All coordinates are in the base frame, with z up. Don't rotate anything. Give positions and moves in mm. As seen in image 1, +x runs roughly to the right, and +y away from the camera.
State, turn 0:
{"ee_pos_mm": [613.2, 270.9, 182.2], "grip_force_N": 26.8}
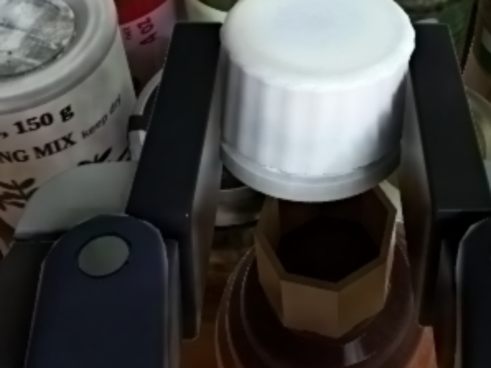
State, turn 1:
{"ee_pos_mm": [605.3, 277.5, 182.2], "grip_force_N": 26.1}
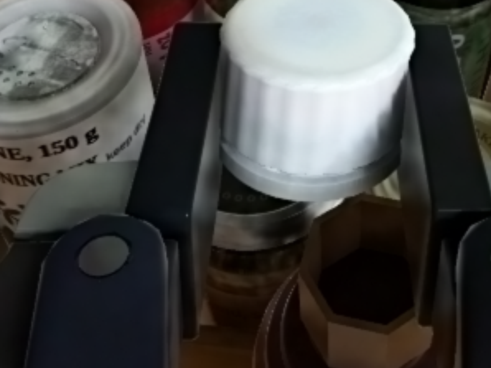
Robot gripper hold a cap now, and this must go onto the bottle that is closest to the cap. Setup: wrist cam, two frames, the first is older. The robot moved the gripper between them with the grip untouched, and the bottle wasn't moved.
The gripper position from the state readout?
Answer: [605.3, 277.5, 182.2]
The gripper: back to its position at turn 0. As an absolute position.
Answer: [613.2, 270.9, 182.2]
